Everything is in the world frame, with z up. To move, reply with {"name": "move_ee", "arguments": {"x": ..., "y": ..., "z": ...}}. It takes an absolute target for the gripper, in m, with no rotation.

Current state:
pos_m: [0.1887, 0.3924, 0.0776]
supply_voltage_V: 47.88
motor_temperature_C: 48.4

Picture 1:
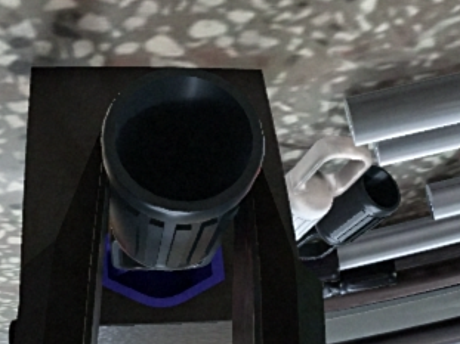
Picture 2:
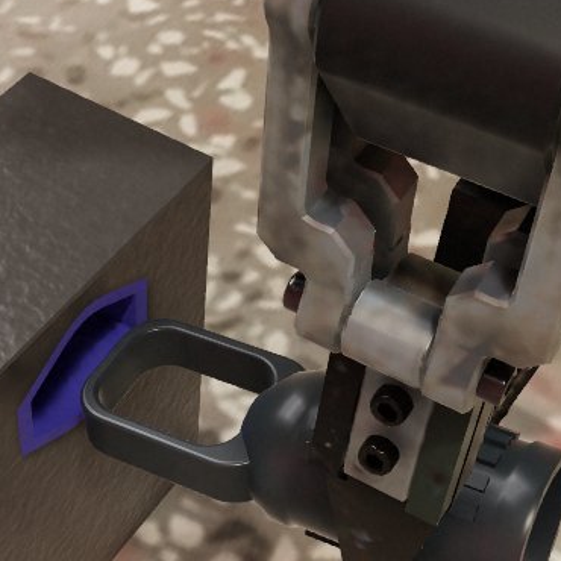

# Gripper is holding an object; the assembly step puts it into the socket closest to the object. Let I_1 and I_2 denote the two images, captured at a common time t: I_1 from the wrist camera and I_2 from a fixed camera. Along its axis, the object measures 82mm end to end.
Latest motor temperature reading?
48.4 C
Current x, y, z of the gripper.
[0.1887, 0.3924, 0.0776]
